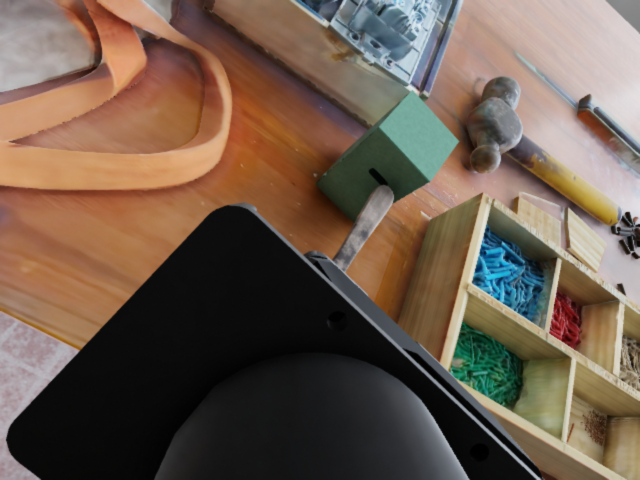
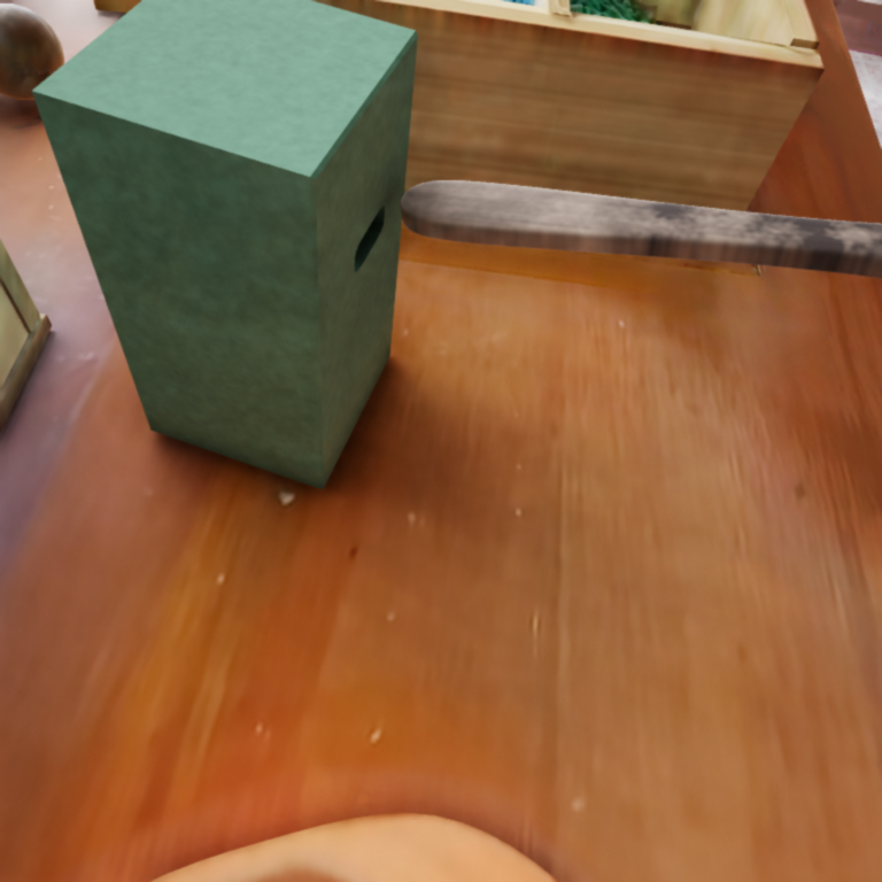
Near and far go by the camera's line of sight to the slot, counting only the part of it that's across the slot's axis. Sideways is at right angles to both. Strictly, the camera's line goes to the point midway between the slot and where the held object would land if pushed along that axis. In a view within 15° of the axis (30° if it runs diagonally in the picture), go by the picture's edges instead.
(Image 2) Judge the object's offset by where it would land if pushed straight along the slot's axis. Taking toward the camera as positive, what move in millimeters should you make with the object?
5.2 mm
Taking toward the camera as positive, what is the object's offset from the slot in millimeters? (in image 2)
-5.2 mm
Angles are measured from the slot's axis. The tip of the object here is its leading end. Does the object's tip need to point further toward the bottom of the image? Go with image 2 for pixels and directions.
No
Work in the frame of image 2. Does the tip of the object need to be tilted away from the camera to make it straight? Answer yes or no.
no
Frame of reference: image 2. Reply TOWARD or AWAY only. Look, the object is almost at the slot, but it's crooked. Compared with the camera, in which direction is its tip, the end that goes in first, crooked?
AWAY
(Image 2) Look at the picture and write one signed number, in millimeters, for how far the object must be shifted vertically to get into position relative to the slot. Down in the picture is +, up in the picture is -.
+7.6 mm
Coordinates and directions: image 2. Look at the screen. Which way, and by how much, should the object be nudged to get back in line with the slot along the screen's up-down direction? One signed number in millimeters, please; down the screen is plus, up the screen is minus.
+7.6 mm
